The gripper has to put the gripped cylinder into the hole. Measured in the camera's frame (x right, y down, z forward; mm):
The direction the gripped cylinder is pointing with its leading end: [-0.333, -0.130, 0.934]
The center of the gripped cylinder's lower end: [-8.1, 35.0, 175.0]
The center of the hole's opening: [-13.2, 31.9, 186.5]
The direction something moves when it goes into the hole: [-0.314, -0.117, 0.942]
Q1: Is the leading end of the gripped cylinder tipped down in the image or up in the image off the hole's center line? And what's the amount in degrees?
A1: Up, 1°
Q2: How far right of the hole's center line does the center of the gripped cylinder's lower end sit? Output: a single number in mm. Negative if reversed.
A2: 1
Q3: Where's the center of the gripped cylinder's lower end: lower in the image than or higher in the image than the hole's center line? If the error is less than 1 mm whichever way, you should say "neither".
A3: Lower
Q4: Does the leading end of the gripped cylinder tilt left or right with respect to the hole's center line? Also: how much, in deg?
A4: Left, 1°
